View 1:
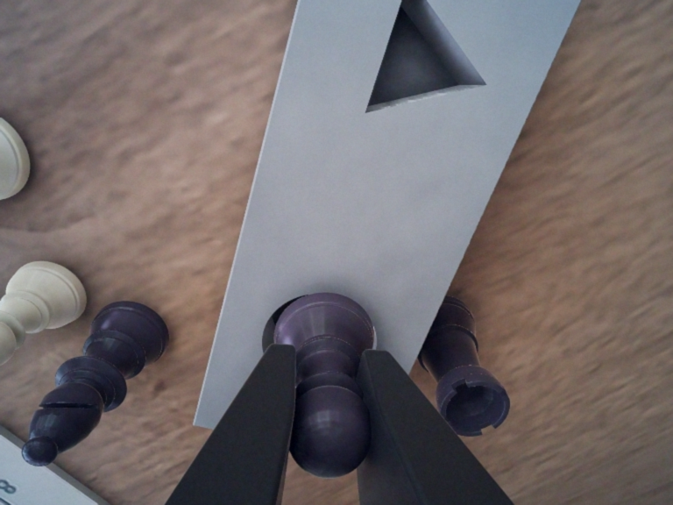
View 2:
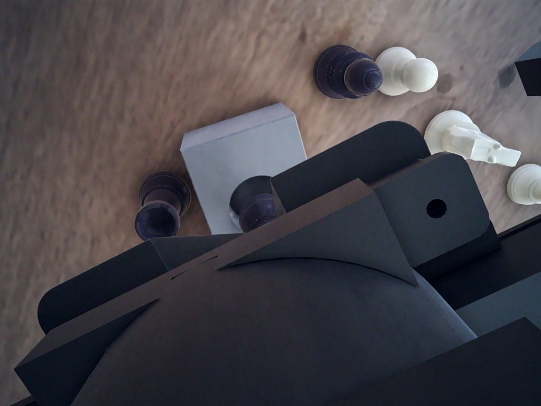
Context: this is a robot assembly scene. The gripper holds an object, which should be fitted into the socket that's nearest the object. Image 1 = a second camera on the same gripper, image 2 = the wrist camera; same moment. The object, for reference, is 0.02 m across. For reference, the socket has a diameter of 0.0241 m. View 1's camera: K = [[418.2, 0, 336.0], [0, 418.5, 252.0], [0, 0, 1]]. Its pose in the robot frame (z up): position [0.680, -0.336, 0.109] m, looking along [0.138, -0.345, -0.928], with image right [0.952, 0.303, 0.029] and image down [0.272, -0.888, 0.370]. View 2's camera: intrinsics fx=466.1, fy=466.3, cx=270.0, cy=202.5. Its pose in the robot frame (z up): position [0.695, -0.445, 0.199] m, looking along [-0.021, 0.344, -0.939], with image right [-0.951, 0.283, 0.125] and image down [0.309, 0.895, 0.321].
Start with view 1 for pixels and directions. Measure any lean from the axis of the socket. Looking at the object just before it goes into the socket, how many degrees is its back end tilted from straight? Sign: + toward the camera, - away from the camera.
+2.8°

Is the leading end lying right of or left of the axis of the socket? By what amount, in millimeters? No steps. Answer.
1.0 mm right

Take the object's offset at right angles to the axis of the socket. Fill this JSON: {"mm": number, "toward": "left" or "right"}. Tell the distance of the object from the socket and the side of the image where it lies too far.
{"mm": 1.0, "toward": "right"}

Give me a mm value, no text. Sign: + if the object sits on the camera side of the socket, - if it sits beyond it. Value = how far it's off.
3.8

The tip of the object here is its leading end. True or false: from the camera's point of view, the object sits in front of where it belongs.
True

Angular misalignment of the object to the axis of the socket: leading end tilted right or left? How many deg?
1.4° left

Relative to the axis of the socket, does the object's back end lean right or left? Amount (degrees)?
1.4° right

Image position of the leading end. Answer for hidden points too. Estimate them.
x=324, y=337

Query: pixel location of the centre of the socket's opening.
x=319, y=344

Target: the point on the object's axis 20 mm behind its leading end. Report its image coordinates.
x=327, y=403

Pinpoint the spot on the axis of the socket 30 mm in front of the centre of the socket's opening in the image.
x=317, y=464

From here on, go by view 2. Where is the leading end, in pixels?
x=265, y=218

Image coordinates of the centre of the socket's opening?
x=261, y=206

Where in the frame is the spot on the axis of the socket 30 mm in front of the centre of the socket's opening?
x=271, y=237

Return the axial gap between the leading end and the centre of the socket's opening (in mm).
3.1

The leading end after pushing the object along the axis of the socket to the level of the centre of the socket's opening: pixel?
x=264, y=215

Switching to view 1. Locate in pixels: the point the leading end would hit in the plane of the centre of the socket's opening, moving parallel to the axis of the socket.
x=324, y=329
